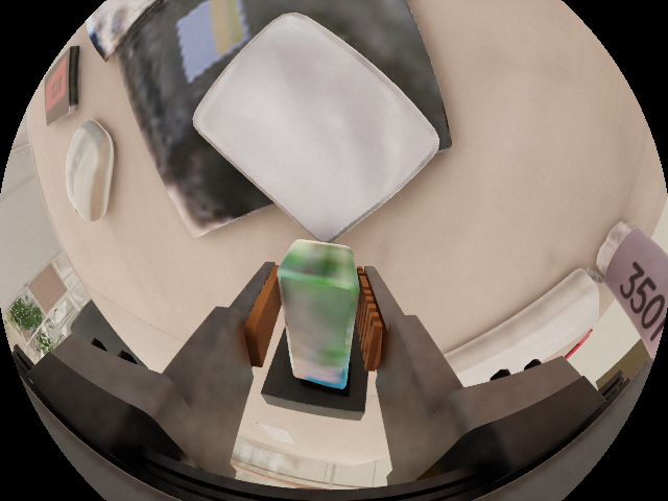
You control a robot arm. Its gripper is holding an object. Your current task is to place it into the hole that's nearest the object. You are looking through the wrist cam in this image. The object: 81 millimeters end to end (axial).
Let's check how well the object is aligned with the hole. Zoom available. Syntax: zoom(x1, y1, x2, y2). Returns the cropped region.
zoom(210, 190, 440, 420)
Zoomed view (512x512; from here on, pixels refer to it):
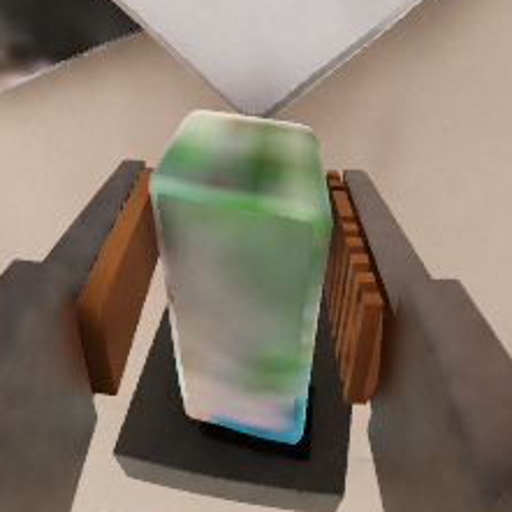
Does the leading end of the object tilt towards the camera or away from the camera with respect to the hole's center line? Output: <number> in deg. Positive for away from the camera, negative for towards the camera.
-1
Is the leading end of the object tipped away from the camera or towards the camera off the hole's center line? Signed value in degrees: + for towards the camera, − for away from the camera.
1
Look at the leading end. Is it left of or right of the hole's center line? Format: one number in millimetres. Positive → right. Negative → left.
-3.1
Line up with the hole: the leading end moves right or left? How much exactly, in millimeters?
right, 3.1 mm
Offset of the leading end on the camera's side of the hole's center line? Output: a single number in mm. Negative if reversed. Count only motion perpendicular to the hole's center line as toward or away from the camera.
0.3
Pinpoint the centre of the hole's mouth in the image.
(260, 414)
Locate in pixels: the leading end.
(248, 399)
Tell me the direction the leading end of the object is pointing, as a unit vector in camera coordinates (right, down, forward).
[-0.03, 0.83, 0.55]
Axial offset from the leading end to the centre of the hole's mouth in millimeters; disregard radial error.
10.9 mm
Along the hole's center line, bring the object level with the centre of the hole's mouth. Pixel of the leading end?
(249, 415)
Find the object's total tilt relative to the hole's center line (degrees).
1 degree
